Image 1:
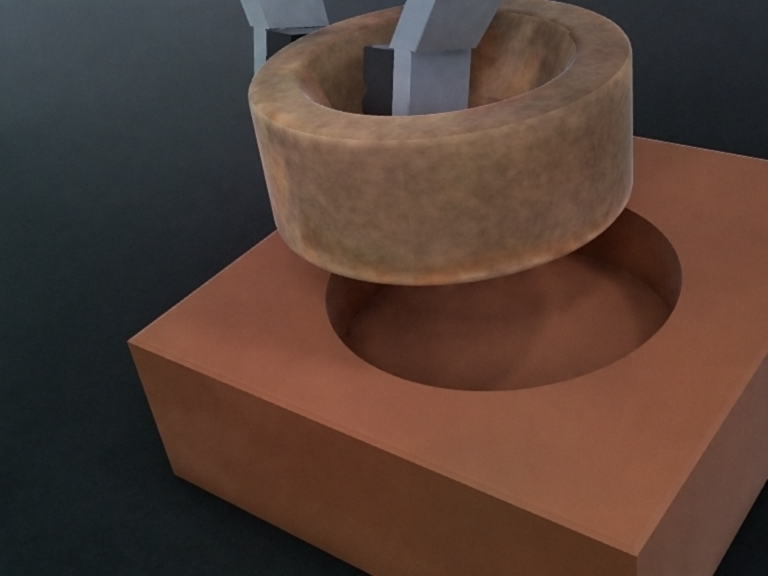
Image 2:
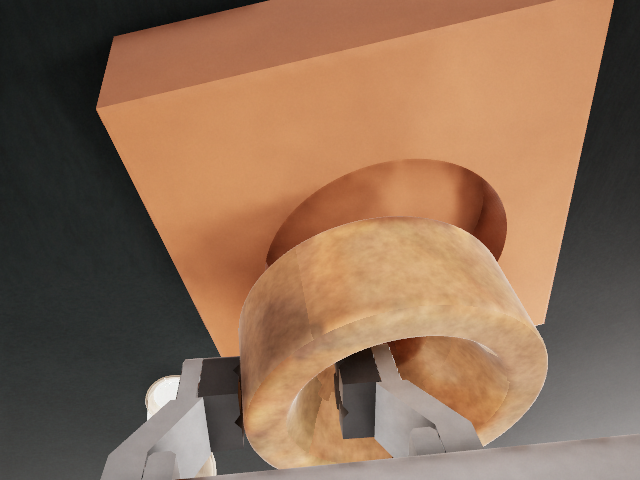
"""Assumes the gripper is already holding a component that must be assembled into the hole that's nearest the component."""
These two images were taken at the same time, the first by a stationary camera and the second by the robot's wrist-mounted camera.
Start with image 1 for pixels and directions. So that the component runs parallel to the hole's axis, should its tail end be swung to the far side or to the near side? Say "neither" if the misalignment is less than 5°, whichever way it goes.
neither

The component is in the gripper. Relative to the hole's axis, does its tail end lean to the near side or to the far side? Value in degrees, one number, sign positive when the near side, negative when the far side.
-2

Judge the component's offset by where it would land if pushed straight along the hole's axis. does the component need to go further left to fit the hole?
no

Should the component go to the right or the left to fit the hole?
It should go to the right.

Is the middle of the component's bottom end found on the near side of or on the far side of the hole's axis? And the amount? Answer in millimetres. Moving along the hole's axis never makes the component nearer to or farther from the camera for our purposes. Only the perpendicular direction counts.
5.8 mm to the far side

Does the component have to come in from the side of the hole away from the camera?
Yes
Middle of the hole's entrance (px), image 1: x=499, y=275
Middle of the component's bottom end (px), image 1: x=450, y=192
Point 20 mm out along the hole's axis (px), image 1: x=492, y=198
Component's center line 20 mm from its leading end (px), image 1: x=441, y=108
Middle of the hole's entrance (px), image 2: x=387, y=262
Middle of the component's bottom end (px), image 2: x=371, y=317
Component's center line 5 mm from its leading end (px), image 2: x=375, y=330
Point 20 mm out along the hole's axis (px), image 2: x=406, y=310
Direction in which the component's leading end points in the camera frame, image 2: [-0.16, -0.65, 0.75]
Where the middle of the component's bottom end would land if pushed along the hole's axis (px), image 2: x=356, y=271
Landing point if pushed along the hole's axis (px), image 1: x=459, y=265

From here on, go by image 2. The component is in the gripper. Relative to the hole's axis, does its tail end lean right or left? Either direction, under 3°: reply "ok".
ok

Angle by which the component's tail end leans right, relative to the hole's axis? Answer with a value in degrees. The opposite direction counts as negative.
-1

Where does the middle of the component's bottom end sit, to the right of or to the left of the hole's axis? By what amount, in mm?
10.5 mm left

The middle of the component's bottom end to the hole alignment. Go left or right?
Right
